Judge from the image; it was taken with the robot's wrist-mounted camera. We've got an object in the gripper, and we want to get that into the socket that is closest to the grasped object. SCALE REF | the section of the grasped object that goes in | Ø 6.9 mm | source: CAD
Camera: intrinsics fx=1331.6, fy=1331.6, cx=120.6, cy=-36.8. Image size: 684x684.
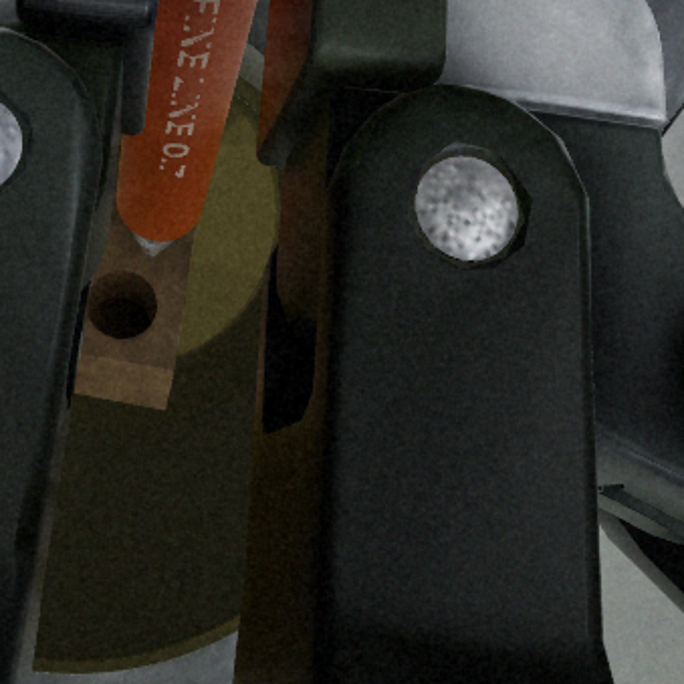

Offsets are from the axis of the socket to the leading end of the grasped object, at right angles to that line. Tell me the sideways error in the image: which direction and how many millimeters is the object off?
Right, 3.4 mm
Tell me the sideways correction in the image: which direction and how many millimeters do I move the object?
Left, 3.4 mm
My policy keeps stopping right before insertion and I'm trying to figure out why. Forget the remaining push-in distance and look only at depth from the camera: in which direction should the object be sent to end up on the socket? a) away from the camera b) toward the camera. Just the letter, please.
a
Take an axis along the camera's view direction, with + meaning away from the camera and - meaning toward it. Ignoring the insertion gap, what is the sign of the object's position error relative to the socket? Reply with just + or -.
-
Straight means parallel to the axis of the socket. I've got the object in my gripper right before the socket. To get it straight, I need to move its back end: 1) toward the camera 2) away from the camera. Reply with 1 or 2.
2
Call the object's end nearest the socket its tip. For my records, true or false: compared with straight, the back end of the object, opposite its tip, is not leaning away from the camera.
True
